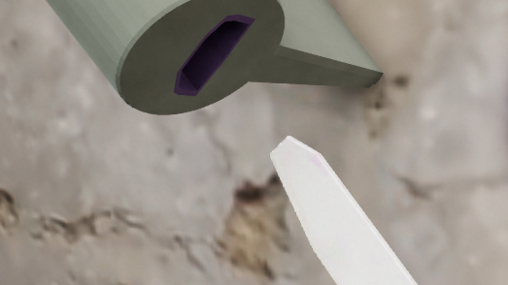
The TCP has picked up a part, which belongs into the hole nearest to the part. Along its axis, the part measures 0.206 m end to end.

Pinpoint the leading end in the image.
(279,144)
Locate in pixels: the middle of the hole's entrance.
(209,56)
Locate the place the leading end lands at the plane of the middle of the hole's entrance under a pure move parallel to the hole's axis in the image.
(229,80)
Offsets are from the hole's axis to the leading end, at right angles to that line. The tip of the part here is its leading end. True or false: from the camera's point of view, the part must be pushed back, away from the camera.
False
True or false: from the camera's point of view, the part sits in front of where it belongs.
False
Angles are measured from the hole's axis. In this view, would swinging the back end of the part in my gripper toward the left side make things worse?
Yes
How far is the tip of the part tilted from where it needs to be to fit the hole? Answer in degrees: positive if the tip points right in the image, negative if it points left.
+3.4°
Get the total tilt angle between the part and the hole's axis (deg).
3.6°
